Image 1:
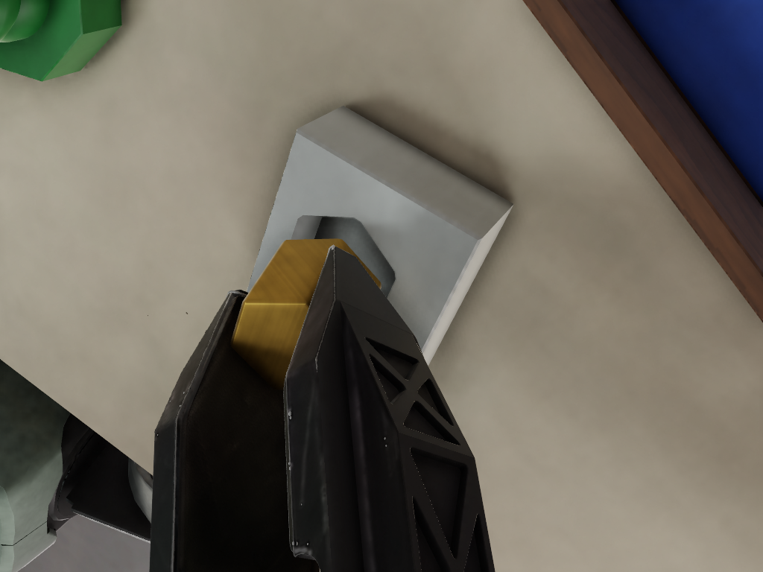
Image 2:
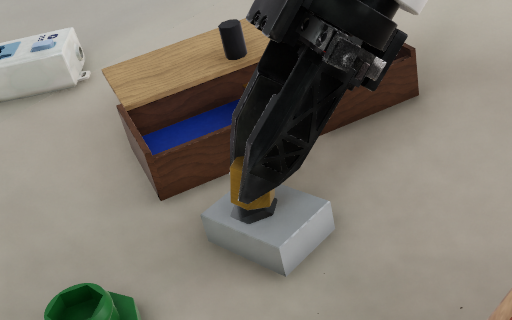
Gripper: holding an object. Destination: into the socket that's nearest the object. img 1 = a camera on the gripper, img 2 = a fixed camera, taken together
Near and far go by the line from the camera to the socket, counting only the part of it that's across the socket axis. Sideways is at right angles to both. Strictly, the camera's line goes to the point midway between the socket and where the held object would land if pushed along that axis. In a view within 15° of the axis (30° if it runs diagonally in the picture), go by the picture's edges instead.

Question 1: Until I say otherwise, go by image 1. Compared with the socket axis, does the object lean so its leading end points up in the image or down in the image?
up
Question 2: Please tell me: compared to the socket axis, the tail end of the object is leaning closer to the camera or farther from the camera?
closer
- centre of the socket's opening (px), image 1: [337, 270]
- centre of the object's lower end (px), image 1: [325, 282]
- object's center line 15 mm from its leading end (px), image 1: [298, 331]
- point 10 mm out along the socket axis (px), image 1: [310, 292]
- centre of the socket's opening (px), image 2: [254, 207]
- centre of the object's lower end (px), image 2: [252, 199]
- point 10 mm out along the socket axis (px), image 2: [249, 191]
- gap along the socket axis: 4.8 mm
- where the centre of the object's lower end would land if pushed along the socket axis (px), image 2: [254, 207]
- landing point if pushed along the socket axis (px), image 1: [338, 271]
